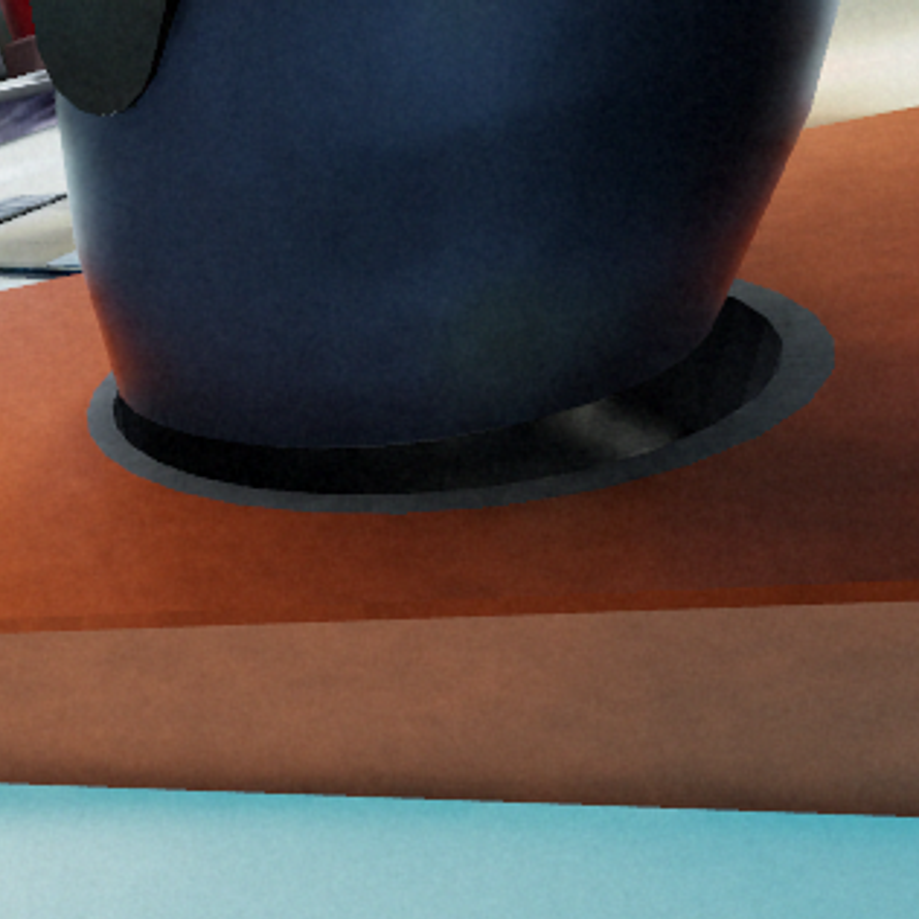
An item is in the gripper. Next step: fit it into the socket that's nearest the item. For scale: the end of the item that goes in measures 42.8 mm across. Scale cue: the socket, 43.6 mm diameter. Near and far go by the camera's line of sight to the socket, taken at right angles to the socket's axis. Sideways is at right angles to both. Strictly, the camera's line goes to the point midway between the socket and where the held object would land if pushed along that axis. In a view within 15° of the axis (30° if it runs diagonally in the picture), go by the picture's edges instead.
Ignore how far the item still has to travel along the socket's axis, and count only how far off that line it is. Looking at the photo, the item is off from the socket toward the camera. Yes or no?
No
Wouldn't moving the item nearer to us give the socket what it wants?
Yes
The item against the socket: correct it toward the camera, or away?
toward the camera
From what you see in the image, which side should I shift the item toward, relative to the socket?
The right
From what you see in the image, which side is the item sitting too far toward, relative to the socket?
The left
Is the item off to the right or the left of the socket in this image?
The left
